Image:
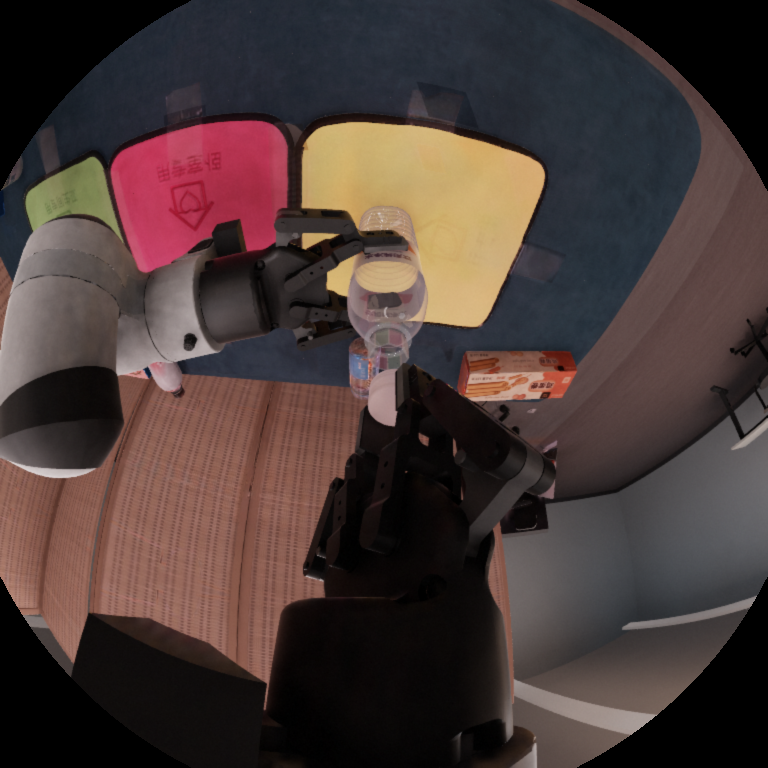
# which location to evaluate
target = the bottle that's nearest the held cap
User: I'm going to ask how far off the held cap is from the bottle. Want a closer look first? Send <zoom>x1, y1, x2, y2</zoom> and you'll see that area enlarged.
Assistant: <zoom>330, 340, 440, 450</zoom>
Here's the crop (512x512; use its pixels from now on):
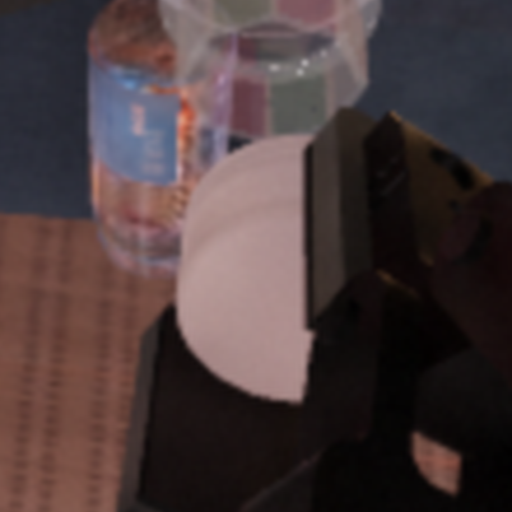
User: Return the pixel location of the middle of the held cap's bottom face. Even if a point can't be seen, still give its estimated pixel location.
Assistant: (302, 233)
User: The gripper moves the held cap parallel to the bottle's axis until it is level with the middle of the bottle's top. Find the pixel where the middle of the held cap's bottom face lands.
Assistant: (300, 131)
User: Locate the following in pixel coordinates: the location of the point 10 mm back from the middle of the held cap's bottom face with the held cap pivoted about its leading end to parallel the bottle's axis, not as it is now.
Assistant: (303, 294)
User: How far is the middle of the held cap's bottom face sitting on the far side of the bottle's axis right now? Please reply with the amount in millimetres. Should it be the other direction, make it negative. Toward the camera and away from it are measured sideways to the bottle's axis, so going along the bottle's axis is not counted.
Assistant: 10.2
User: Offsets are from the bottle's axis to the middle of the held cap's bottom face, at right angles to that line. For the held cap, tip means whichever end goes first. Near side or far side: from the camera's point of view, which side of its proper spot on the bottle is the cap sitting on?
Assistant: Far side
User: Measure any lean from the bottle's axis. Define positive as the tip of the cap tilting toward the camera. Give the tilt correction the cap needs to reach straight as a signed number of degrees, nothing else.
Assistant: 16
